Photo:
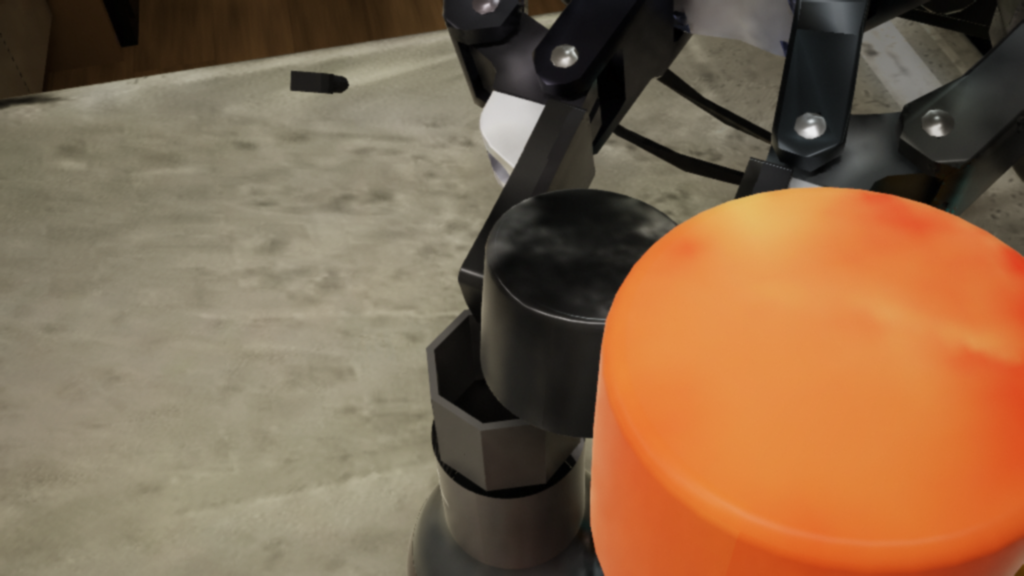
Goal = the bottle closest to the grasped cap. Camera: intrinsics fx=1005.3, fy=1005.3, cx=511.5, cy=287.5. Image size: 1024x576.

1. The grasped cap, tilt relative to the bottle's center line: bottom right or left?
Left
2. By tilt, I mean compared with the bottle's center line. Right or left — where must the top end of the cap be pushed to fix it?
It must be pushed to the left.
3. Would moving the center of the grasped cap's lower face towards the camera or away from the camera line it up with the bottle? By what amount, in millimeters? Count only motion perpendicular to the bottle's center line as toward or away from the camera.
5.6 mm away
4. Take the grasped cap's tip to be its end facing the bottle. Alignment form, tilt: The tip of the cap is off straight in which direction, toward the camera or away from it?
The tip is off straight by 8° toward the camera.
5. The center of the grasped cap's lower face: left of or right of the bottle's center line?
Right
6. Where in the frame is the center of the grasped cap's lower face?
(579, 361)
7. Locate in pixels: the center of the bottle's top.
(502, 363)
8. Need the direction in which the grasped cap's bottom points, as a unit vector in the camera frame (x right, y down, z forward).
[-0.05, 0.74, 0.67]
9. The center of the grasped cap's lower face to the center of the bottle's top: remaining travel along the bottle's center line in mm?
7.8 mm
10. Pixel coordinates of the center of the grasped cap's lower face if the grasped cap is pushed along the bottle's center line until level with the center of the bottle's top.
(578, 388)
